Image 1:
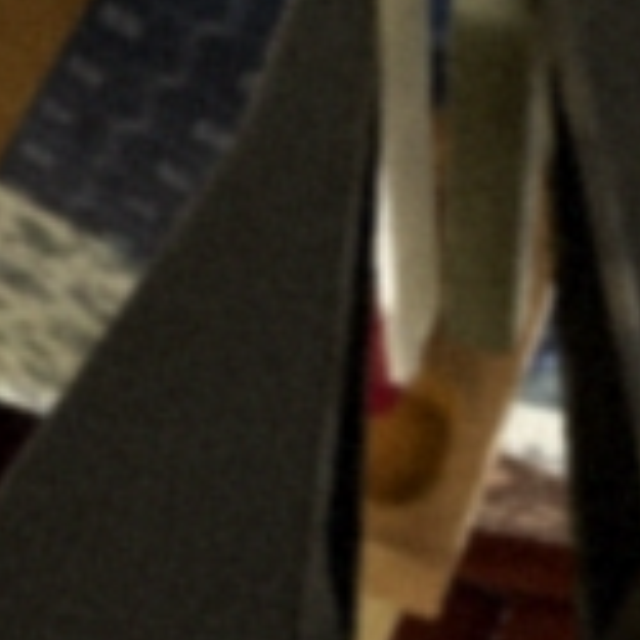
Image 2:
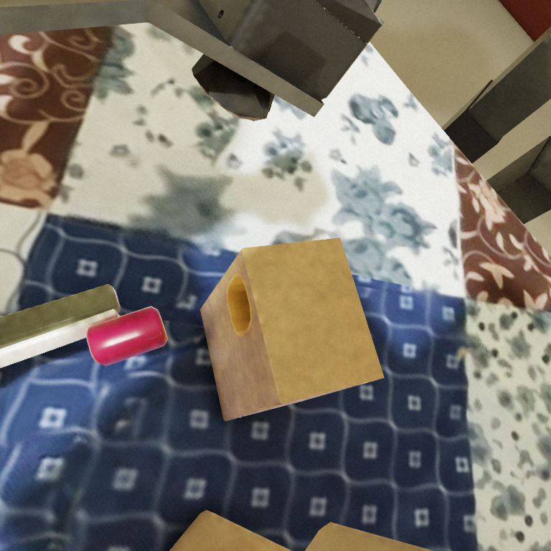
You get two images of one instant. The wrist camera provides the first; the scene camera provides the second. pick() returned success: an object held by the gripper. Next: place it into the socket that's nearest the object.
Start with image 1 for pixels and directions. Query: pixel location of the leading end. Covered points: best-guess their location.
(366, 374)
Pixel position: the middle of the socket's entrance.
(387, 433)
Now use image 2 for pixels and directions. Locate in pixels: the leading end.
(163, 324)
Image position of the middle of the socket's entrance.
(238, 305)
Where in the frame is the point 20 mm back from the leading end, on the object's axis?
(93, 347)
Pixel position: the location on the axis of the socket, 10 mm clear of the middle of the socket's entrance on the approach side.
(207, 310)
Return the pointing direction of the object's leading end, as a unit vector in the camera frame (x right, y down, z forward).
[0.93, -0.29, 0.22]
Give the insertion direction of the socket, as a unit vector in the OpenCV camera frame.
[0.91, -0.12, 0.40]
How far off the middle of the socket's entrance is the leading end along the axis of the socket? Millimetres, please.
24 mm
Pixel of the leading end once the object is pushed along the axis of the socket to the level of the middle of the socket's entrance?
(241, 311)
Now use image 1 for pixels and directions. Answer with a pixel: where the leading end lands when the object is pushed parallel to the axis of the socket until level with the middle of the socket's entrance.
(366, 435)
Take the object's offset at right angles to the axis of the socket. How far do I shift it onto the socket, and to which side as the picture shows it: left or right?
3 mm to the right
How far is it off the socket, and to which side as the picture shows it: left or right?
3 mm to the left
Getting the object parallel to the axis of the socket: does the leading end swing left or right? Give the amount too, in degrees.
1 deg left
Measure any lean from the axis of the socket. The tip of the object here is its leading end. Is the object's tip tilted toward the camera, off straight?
Yes.
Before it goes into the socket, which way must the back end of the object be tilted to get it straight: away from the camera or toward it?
The back end must be tilted 14° toward the camera.
